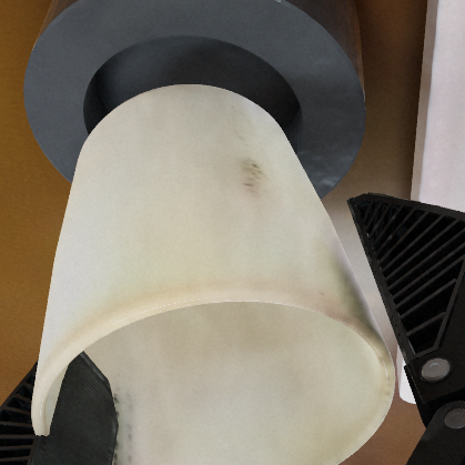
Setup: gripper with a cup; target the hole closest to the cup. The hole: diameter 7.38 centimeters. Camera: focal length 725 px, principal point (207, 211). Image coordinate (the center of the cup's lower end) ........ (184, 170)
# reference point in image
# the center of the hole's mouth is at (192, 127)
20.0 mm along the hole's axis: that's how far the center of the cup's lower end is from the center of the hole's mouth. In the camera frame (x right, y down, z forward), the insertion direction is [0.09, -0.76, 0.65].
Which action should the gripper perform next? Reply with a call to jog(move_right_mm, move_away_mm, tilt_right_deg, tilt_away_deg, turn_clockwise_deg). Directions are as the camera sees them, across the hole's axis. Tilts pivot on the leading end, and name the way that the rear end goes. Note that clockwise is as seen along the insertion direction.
jog(0.4, -0.4, -10, 10, 0)
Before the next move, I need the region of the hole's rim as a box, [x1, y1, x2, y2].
[83, 35, 303, 200]
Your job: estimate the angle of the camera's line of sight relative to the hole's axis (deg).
43°
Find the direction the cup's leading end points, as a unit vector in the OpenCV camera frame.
[-0.10, -0.65, 0.75]
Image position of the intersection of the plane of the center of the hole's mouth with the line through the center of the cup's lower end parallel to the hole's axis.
(191, 127)
